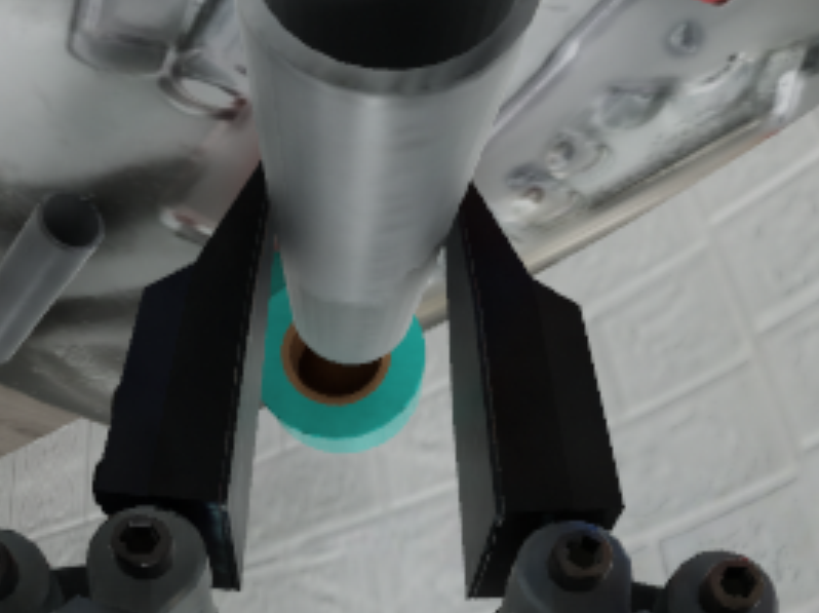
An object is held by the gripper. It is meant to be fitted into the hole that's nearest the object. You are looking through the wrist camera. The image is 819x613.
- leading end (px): [351, 305]
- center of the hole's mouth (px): [335, 352]
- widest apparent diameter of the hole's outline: 93 px
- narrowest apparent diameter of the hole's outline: 87 px
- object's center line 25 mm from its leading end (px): [355, 275]
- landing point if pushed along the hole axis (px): [363, 374]
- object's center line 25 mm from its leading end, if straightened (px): [345, 266]
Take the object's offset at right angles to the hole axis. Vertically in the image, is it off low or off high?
Low
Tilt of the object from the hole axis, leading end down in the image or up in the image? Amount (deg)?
4° up
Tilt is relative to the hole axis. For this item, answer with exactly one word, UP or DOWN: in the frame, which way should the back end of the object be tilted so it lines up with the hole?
UP
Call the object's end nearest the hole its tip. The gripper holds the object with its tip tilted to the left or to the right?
The tip is tilted to the left.
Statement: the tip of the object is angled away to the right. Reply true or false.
false
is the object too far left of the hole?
no
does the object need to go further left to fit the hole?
yes
